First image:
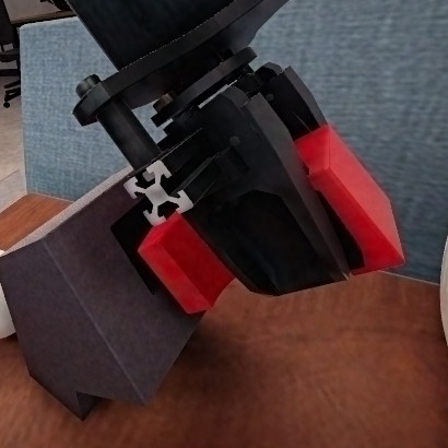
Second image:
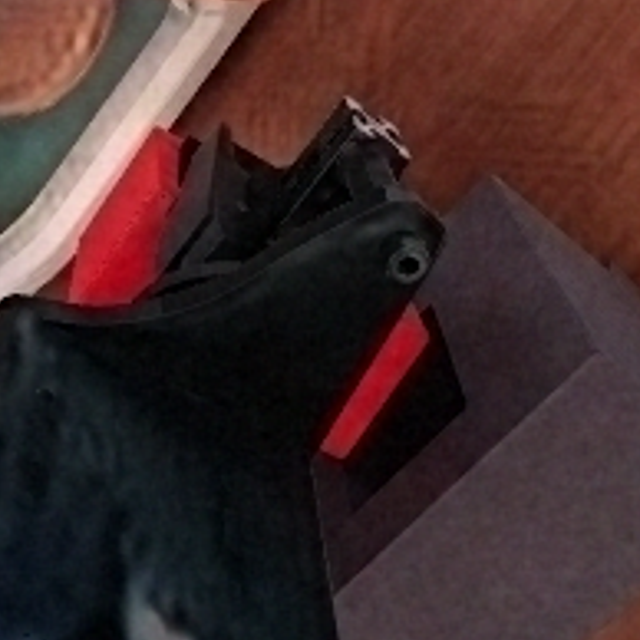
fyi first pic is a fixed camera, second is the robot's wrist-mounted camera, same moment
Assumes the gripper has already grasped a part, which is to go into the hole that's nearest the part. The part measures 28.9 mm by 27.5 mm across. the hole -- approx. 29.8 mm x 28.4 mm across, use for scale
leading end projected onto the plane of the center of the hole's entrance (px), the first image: x=163, y=259
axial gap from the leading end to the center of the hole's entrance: 6 mm
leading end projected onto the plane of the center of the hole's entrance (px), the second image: x=389, y=368
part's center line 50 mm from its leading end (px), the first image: x=321, y=201
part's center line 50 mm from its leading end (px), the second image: x=158, y=238
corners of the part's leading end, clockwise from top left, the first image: x=164, y=207, x=208, y=261, x=187, y=315, x=135, y=251
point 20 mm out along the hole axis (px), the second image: x=317, y=343
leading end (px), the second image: x=369, y=352

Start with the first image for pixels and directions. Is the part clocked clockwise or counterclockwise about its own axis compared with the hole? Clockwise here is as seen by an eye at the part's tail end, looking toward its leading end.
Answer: counterclockwise

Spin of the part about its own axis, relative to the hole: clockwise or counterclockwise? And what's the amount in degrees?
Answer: counterclockwise, 6 degrees
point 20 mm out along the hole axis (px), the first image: x=195, y=227

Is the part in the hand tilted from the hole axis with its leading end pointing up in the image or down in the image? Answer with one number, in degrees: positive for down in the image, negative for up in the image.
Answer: +6

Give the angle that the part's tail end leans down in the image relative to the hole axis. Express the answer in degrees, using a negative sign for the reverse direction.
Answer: -6

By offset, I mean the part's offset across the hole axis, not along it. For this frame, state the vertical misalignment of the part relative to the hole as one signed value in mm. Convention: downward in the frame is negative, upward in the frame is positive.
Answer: -8 mm

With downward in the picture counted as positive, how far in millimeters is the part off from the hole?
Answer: +8 mm
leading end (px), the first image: x=175, y=256

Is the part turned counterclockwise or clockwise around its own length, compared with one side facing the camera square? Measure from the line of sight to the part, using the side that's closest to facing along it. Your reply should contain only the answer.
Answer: counterclockwise
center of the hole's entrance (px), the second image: x=394, y=401
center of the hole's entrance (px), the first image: x=152, y=239

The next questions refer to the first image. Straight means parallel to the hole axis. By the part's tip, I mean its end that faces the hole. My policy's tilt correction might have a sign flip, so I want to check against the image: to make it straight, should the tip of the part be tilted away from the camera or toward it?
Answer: The tip should be tilted away from the camera.

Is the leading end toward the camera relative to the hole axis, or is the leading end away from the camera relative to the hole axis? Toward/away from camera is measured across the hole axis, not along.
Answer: away
